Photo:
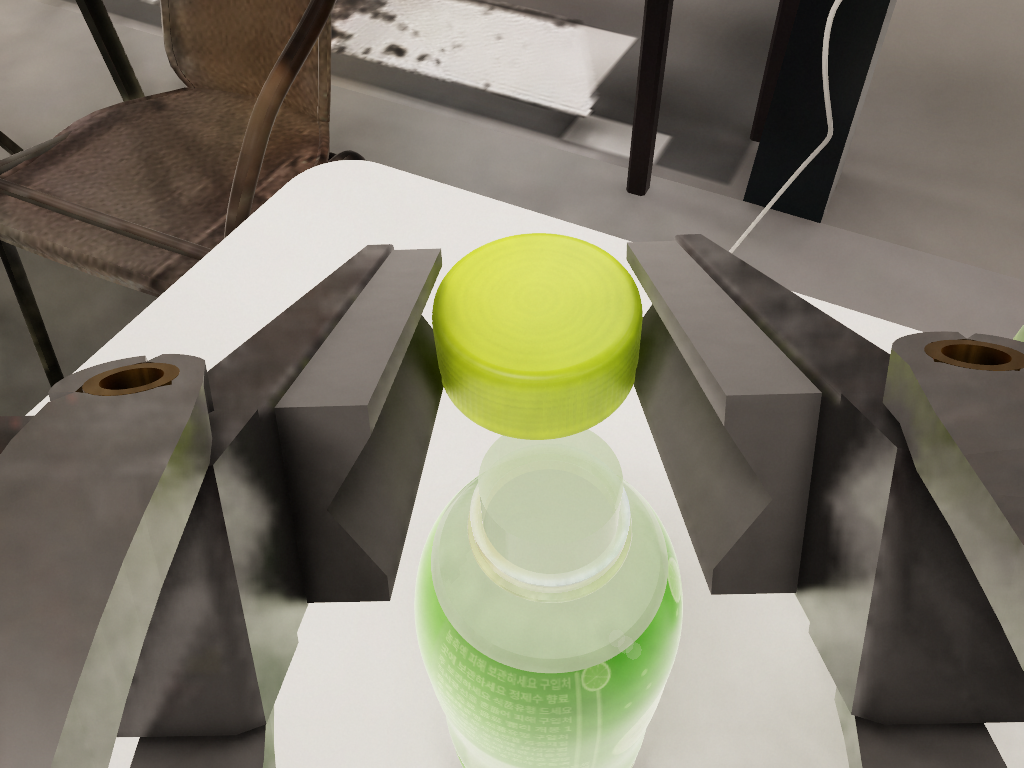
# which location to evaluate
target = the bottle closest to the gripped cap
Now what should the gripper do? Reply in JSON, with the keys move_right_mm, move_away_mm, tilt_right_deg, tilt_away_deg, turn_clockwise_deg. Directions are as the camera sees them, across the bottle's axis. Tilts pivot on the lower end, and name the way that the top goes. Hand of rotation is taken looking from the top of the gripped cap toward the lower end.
{"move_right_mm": 2.2, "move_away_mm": -5.3, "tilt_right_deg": 1, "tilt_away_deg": 1, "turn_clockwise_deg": 0}
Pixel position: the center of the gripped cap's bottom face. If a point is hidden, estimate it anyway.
[537, 357]
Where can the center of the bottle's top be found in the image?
[550, 478]
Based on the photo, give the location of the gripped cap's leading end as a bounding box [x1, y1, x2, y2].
[439, 286, 638, 440]
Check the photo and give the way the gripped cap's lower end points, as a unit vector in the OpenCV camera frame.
[0.04, 0.61, 0.79]
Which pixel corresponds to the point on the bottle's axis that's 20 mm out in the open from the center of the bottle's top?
[551, 411]
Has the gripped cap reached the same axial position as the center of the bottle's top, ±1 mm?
no
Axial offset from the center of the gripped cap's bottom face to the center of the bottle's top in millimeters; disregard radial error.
27 mm
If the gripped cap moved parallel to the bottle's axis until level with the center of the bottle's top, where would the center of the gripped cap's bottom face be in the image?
[538, 453]
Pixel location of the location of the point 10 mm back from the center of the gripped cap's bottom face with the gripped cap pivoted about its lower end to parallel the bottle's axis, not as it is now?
[537, 312]
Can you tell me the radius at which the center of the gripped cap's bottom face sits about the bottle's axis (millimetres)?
6
